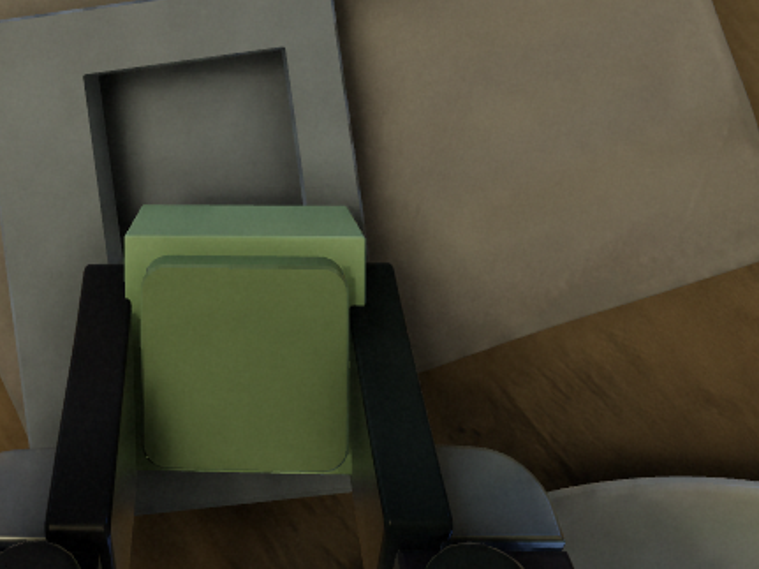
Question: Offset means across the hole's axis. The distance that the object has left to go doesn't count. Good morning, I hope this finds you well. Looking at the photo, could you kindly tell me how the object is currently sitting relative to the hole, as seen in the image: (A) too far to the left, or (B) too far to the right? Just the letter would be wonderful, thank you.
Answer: B
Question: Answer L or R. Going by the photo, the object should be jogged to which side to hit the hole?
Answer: L
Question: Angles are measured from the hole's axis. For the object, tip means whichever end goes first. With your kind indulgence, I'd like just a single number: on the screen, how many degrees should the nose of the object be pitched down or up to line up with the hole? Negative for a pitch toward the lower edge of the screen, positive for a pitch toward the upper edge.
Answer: -2.9°
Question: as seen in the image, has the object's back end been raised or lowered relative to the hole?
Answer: it's been lowered.
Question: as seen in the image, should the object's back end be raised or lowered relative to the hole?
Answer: it should be raised.
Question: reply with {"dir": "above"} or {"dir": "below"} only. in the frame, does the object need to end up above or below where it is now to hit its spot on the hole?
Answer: {"dir": "above"}
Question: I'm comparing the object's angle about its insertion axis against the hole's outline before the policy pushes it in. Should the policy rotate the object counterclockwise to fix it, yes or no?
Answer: Yes.
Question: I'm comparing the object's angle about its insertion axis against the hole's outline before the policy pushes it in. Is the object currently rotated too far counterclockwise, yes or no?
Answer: No.
